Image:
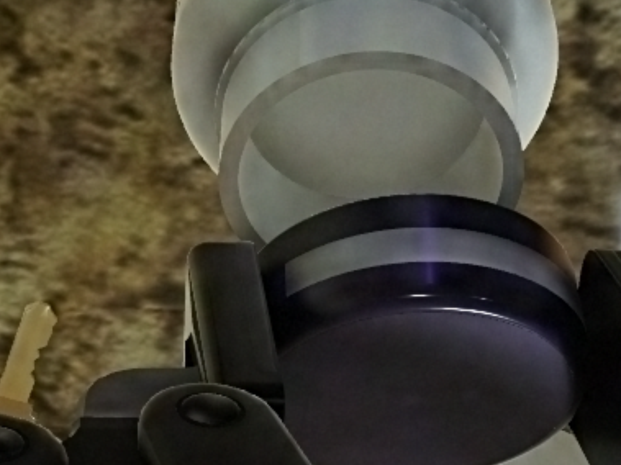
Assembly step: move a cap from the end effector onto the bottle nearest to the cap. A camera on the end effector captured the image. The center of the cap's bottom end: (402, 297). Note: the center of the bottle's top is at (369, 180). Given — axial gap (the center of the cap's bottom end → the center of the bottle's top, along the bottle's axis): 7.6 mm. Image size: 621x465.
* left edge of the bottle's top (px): (217, 193)
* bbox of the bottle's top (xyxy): [216, 49, 524, 295]
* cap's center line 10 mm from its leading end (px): (409, 367)
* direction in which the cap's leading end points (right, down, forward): [0.04, -0.79, 0.61]
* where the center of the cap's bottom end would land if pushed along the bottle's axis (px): (398, 257)

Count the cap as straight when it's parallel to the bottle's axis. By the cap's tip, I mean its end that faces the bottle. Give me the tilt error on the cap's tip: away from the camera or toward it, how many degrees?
Toward the camera, 13°

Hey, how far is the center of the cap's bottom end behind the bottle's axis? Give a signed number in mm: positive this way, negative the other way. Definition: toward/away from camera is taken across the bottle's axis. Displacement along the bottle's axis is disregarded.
12.1

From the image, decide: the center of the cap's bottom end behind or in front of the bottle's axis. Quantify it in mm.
behind, 12.1 mm
